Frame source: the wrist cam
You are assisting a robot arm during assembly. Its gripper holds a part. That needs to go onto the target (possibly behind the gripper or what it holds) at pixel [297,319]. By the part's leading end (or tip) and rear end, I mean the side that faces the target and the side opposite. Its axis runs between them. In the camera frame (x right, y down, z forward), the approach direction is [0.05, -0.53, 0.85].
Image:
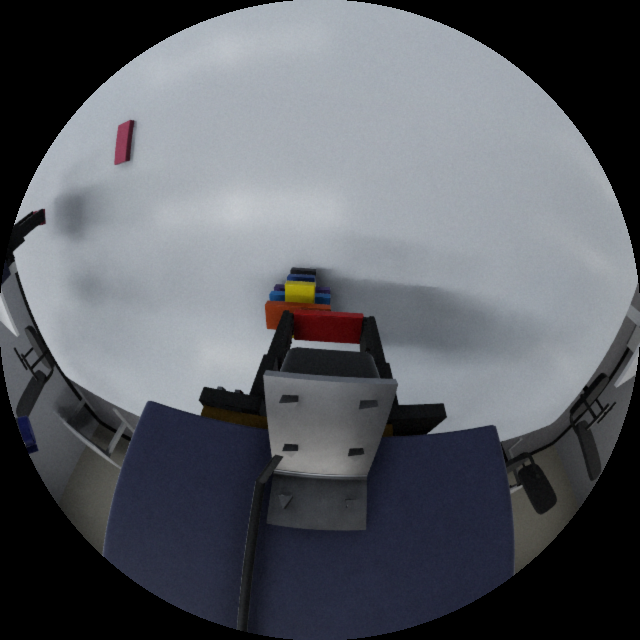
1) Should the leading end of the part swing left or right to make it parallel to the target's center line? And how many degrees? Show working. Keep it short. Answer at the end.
Leading end at (328,324)
10 mm back along its center line: (327,332)
If it were straight, that would be at (328,333)
The difference has a component of 0.1 px left
At about 1.66 px/mm, that's 0.1 / 1.66 = 0.1 mm
Its rear end leans asin(0.1 / 10) = 1° that way, so its leading end points right
=> 1° left
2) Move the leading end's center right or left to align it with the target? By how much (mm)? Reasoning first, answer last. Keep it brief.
Leading end at (328,324), target at (297,319)
Gap along the axis ≈ 3.0 mm
Pushed straight on, it lands at (328,321)
Its miss has a component of 31.4 px right
Scale that way ≈ 1.53 px/mm
Offset = 31.4 / 1.53 = 20.5 mm
=> 20.5 mm left
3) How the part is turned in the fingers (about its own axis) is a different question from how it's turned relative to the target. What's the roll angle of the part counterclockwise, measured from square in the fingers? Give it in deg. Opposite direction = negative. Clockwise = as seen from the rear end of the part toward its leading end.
1
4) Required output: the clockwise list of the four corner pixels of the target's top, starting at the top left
(264,304), (331,309), (328,334), (266,329)
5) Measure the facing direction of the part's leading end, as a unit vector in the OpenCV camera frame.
[0.06, -0.51, 0.86]
